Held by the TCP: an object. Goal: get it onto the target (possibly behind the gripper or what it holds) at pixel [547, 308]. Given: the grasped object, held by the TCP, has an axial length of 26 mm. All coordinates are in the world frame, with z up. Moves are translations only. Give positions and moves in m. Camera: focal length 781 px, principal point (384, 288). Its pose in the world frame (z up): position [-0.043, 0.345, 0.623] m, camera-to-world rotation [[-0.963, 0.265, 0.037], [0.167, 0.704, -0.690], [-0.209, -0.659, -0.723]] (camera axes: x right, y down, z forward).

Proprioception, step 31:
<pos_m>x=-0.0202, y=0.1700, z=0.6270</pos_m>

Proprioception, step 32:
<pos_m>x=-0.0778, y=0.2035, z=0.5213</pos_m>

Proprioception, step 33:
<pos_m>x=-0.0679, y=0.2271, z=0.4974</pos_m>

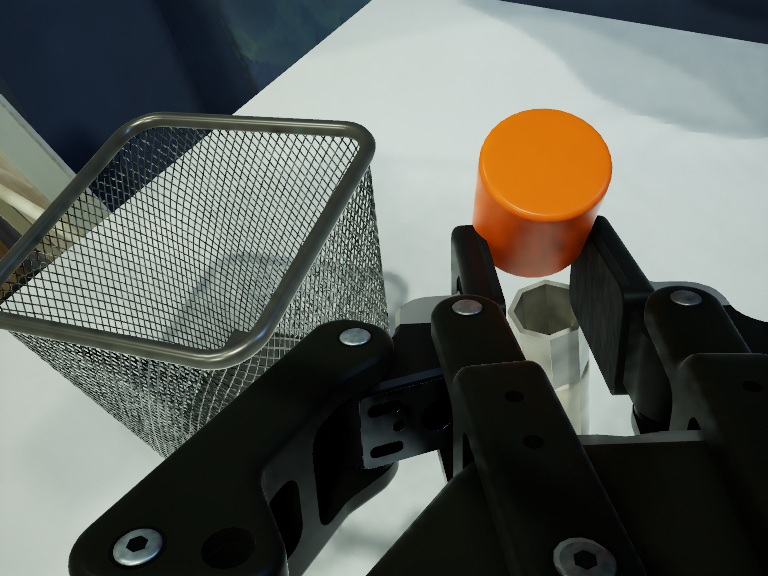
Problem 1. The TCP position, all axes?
x=-0.0679, y=0.2271, z=0.4974
